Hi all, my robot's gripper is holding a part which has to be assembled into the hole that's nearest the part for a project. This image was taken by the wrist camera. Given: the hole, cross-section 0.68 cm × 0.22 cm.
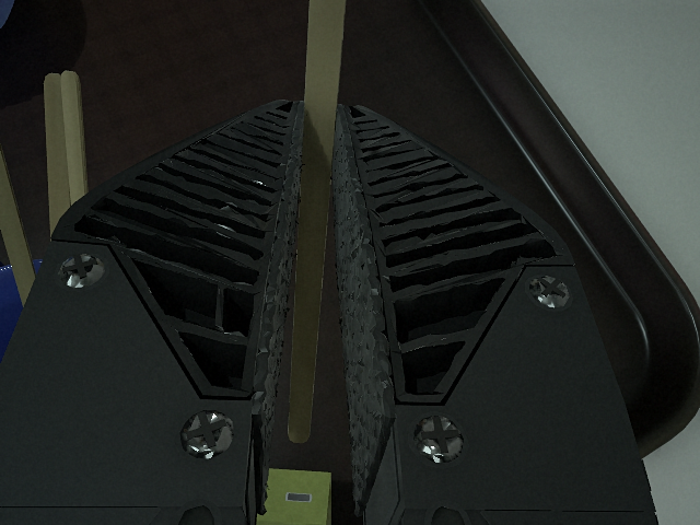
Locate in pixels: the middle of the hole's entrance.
[298, 497]
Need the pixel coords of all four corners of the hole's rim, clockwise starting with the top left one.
[288, 493], [310, 494], [309, 501], [287, 500]
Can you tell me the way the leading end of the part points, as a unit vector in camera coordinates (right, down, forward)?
[-0.09, 0.82, 0.57]
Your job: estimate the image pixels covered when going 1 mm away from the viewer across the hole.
3.1
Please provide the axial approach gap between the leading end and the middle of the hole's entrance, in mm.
27.6 mm
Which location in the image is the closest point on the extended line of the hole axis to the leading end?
[295, 446]
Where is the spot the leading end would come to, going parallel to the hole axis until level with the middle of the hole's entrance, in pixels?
[301, 492]
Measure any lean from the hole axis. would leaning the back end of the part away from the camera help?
no
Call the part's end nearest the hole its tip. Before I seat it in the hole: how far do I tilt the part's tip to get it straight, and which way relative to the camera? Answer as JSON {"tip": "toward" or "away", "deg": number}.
{"tip": "away", "deg": 5}
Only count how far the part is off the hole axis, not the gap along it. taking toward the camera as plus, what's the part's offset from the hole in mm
-1.5 mm
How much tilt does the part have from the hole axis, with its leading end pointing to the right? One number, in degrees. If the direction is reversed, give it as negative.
-5
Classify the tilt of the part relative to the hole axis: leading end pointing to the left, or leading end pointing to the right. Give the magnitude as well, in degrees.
Left, 5 deg
